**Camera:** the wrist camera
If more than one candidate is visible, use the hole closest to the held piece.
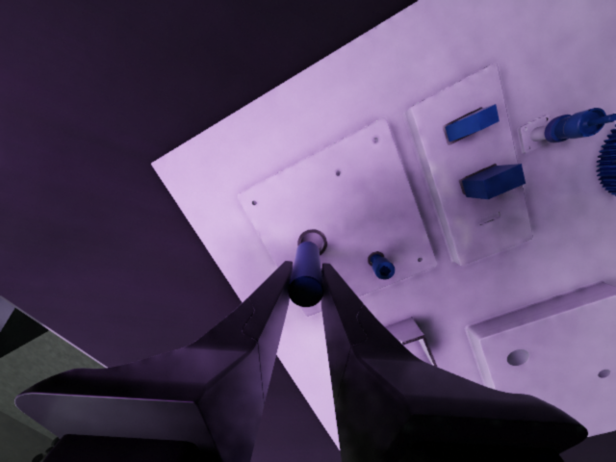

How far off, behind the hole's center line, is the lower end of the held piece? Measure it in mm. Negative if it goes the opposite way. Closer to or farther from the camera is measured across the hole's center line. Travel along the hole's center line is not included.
3.6

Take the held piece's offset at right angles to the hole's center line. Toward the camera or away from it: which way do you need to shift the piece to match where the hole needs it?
Toward

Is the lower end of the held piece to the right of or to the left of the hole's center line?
left
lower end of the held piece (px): [307, 251]
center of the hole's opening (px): [312, 243]
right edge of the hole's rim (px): [324, 244]
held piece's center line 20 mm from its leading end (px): [307, 264]
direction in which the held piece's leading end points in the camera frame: [0.01, -0.26, 0.96]
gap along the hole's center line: 7.5 mm
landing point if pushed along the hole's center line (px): [308, 248]
